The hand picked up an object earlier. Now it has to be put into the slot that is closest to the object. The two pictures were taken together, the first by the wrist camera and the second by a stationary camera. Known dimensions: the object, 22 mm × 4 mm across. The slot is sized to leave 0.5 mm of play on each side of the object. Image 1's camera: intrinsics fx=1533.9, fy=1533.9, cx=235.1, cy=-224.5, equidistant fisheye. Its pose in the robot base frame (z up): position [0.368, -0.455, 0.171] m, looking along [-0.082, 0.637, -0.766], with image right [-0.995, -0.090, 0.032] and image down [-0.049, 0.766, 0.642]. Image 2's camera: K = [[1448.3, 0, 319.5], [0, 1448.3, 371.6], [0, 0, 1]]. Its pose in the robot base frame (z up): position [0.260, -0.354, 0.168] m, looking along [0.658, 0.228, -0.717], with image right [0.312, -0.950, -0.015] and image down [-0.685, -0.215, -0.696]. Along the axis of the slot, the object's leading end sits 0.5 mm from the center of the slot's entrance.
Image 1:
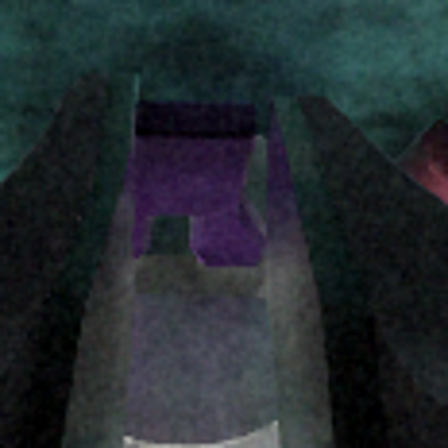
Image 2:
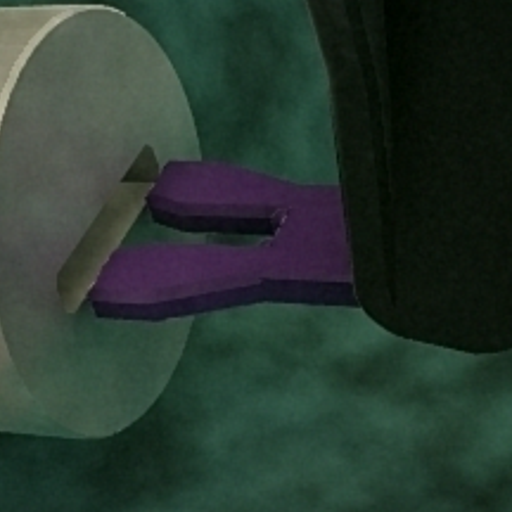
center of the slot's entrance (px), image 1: (180, 275)
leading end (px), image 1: (167, 253)
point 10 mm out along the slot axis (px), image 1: (186, 246)
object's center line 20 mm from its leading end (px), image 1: (176, 186)
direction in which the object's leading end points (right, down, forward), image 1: [-0.08, 0.63, 0.77]
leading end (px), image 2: (129, 236)
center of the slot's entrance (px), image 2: (111, 225)
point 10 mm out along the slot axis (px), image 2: (201, 228)
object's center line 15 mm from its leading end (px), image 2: (266, 241)
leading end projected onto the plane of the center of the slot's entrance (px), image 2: (125, 236)
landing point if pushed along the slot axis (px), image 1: (167, 255)
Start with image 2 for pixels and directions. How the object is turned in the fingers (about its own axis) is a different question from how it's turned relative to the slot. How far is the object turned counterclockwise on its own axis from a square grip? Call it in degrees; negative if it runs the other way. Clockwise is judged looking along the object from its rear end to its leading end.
1
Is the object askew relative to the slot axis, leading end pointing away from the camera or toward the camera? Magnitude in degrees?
1° toward
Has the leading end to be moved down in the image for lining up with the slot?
no
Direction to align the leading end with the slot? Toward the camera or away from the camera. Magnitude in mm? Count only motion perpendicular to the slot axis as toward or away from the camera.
2.8 mm toward
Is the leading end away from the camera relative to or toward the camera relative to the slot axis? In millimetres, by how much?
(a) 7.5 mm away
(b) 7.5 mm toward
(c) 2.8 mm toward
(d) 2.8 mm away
d
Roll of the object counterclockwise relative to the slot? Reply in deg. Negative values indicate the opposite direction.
1
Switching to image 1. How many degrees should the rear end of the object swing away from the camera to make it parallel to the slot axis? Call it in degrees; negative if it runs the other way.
-1
